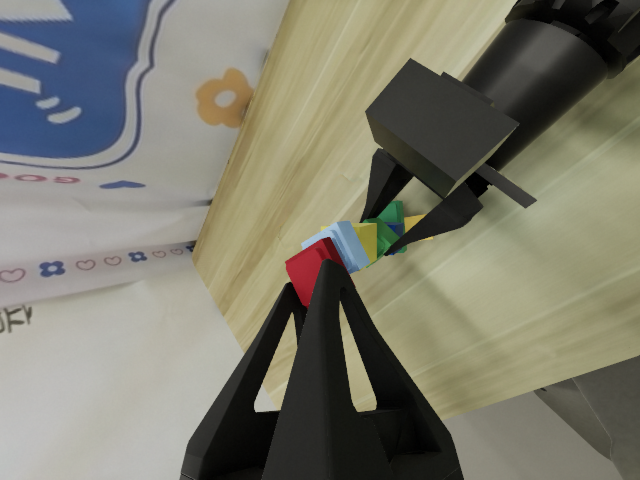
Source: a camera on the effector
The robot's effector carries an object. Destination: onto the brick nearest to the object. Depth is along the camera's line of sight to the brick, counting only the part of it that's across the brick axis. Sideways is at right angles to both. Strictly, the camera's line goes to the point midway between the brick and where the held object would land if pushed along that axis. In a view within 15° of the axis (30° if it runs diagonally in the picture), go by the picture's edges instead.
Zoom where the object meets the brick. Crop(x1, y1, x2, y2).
crop(240, 190, 380, 330)
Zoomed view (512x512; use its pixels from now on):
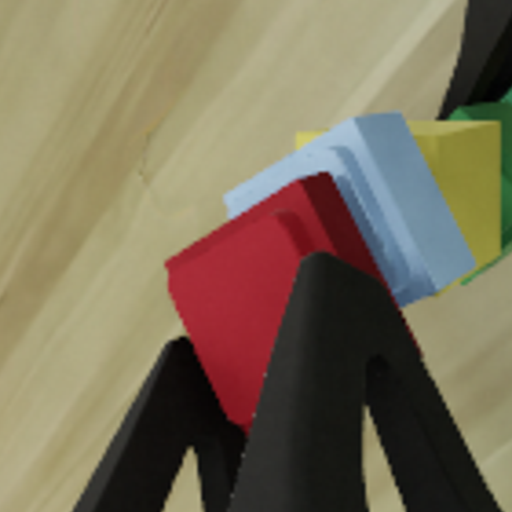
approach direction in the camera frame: [0.55, -0.13, 0.82]
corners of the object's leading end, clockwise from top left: [198, 249], [330, 168], [427, 355], [278, 415]
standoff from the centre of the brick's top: 4 mm
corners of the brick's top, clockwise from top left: [220, 206], [331, 139], [405, 291], [283, 344]
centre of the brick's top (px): [306, 246]
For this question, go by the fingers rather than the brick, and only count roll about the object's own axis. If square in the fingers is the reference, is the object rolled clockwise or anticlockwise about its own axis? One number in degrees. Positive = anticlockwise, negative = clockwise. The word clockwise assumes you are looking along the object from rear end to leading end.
1
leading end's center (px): [303, 298]
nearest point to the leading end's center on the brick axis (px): [293, 251]
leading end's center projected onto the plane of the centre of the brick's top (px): [316, 292]
